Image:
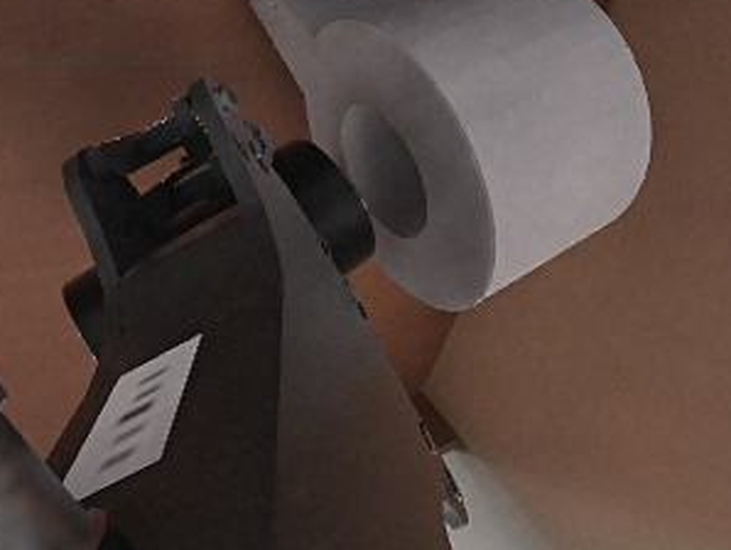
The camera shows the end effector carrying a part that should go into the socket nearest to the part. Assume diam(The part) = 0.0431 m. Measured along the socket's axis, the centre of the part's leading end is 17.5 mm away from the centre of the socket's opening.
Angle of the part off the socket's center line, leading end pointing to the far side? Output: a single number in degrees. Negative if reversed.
0
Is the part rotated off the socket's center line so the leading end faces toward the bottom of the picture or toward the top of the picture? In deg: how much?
7 degrees up
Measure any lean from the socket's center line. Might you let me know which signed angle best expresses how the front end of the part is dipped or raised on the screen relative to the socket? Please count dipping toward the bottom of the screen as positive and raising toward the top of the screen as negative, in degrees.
-7°
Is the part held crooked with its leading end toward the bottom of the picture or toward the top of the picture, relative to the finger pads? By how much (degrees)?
Unclear from this view: probably between 21 degrees up and 8 degrees down. I'd look again from closer, or from another side.
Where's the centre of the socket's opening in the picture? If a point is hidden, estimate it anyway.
(380, 173)
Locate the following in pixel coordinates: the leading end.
(329, 199)
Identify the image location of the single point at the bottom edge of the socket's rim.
(412, 238)
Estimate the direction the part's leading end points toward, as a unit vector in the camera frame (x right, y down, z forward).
[0.80, -0.52, 0.30]
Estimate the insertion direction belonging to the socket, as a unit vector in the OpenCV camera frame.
[0.87, -0.41, 0.29]
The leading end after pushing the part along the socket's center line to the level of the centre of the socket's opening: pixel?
(377, 176)
